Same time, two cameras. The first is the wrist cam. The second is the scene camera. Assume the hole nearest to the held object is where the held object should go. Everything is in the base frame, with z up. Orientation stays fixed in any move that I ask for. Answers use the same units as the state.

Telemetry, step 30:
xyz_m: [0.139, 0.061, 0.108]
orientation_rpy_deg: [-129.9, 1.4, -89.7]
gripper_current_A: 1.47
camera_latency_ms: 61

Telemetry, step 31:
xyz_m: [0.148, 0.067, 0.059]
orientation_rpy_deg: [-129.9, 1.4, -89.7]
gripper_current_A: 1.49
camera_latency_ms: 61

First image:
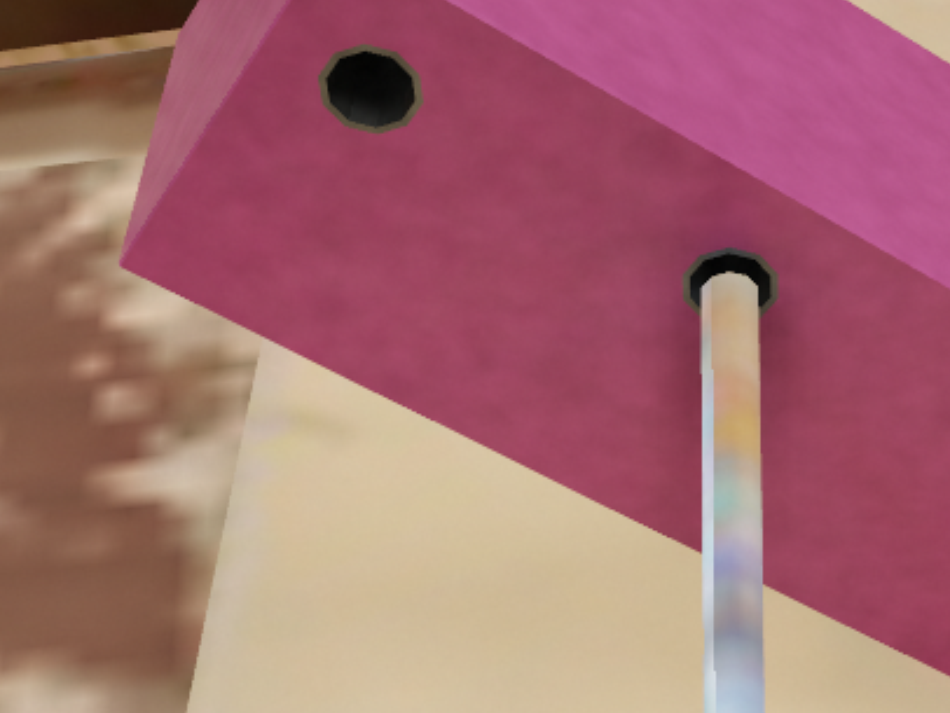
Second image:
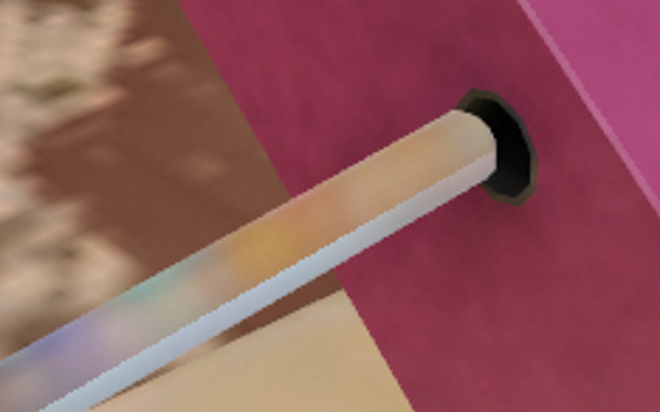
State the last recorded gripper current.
1.49 A
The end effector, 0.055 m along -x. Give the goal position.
[0.093, 0.067, 0.059]
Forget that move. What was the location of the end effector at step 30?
[0.139, 0.061, 0.108]
